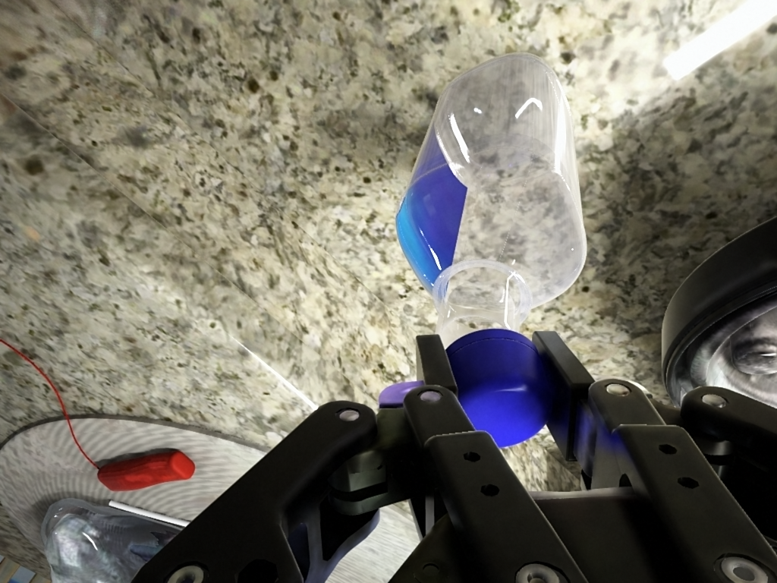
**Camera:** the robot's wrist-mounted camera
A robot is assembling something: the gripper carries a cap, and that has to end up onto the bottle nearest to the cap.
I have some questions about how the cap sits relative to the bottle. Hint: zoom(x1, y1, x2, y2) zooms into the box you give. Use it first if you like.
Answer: zoom(350, 250, 560, 460)
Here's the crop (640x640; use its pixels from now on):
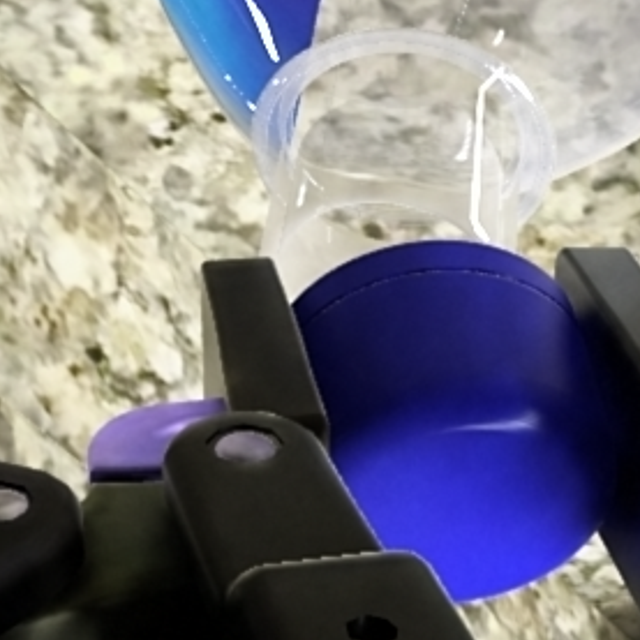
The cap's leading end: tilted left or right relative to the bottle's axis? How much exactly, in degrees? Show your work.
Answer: Leading end at (420, 354)
10 mm back along its center line: (439, 432)
If it were straight, that would be at (412, 432)
The difference has a component of 26.2 px right
At about 11.13 px/mm, that's 26.2 / 11.13 = 2.4 mm
Its back end leans asin(2.4 / 10) = 14° that way, so its leading end points left
Final answer: Left, 14°
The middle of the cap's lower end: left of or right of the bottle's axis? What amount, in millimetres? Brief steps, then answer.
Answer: Leading end at (420, 354), bottle at (383, 285)
Gap along the axis ≈ 6.2 mm
Pushed straight on, it lands at (425, 308)
Its miss has a component of 44.0 px right
Scale that way ≈ 10.29 px/mm
Offset = 44.0 / 10.29 = 4.3 mm
Final answer: Right, 4.3 mm
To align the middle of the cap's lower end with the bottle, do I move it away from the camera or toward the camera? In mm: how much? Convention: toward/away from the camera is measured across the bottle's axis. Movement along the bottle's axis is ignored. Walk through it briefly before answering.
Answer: Leading end at (420, 354), bottle at (383, 285)
Gap along the axis ≈ 6.2 mm
Pushed straight on, it lands at (425, 308)
Its miss has a component of 17.5 px away from the camera
Scale that way ≈ 7.25 px/mm
Offset = 17.5 / 7.25 = 2.4 mm
Final answer: Toward, 2.4 mm
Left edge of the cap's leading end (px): (265, 359)
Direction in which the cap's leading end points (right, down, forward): [-0.03, -0.61, 0.79]
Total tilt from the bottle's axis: 14°
